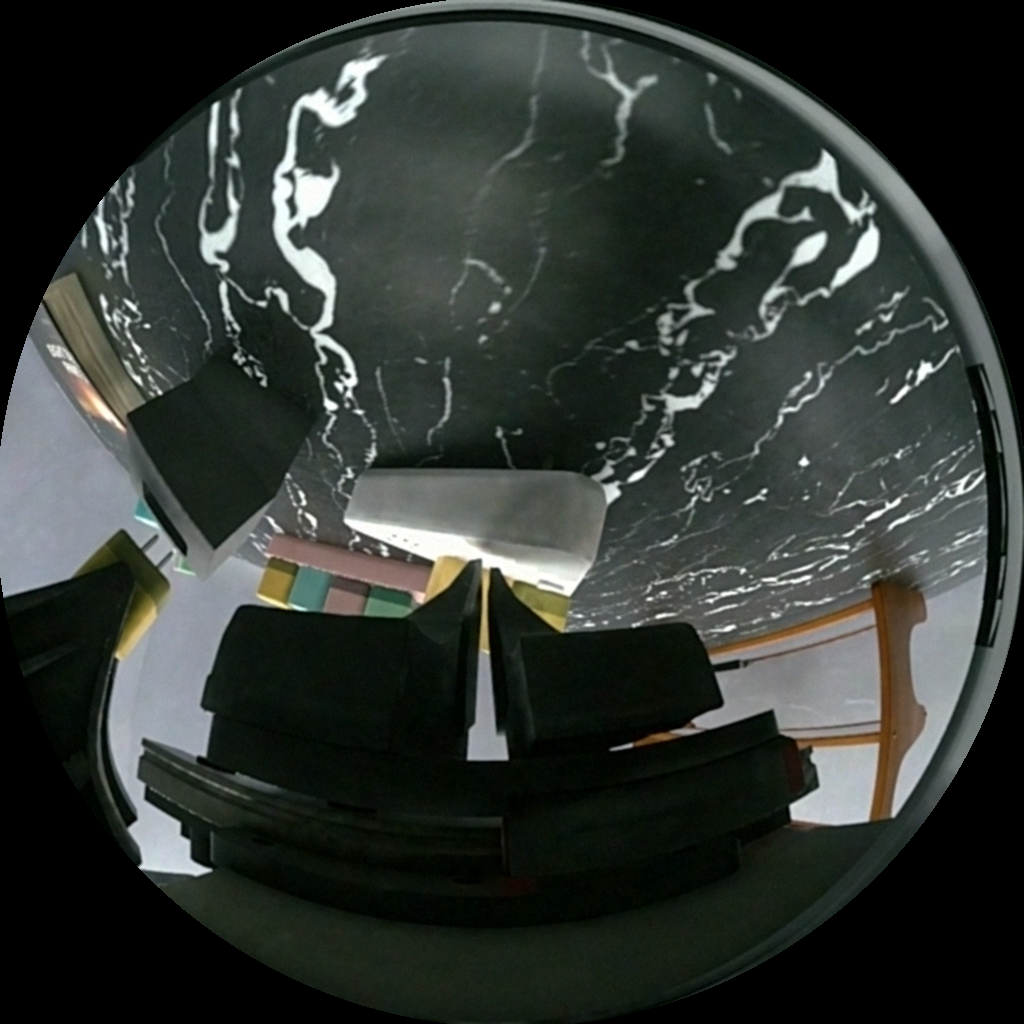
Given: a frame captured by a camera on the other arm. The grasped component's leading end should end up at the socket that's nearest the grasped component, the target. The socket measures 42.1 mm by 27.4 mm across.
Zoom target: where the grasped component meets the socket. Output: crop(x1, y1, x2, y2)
crop(60, 430, 240, 610)
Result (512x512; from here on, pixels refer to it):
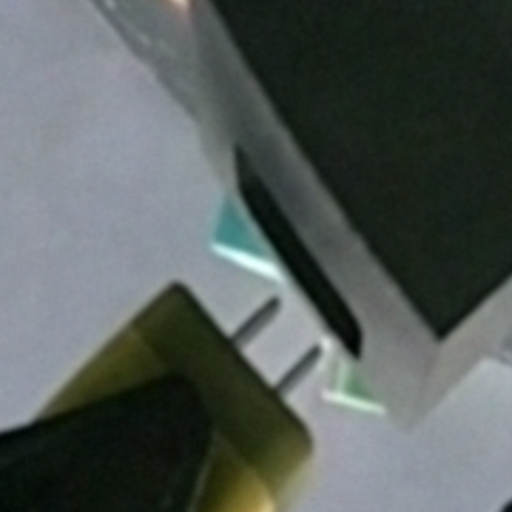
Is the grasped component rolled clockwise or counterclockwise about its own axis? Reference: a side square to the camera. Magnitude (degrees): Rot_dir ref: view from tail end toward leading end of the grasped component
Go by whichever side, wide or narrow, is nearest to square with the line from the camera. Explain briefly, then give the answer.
Across its leading end, its midline runs from (276, 299) to (323, 352)
Square to the camera, that would run from (278, 294) to (321, 356)
So it's rolled about 19° counterclockwise
=> counterclockwise, 19°
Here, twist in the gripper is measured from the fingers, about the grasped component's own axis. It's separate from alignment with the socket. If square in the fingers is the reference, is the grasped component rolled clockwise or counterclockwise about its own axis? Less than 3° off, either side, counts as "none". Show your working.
Across its leading end, its midline runs from (276, 299) to (323, 352)
Square in the fingers, that would run from (277, 297) to (323, 354)
So it's rolled about 8° counterclockwise
=> counterclockwise
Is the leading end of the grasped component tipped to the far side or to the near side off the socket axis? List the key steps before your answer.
If it were straight, the grasped component would be seen about 80° from end-on
It's seen about 70° from end-on
Its tail end leans 80 - 70 = 10° to the near side, so its leading end points to the far side
=> far side
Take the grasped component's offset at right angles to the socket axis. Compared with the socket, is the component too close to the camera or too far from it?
Too far
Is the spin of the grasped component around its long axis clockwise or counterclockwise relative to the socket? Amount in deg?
counterclockwise, 6°
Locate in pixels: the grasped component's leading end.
(299, 325)
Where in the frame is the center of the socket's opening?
(294, 256)
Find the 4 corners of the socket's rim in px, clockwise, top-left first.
(231, 131), (365, 326), (359, 369), (236, 195)
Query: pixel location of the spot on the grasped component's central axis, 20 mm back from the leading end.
(231, 394)
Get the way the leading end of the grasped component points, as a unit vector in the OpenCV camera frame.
[0.10, -0.54, 0.83]
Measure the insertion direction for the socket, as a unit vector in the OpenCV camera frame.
[0.27, -0.56, 0.78]
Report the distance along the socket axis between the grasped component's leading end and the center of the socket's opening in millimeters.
4.3 mm
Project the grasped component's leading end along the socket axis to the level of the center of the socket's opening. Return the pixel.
(315, 311)
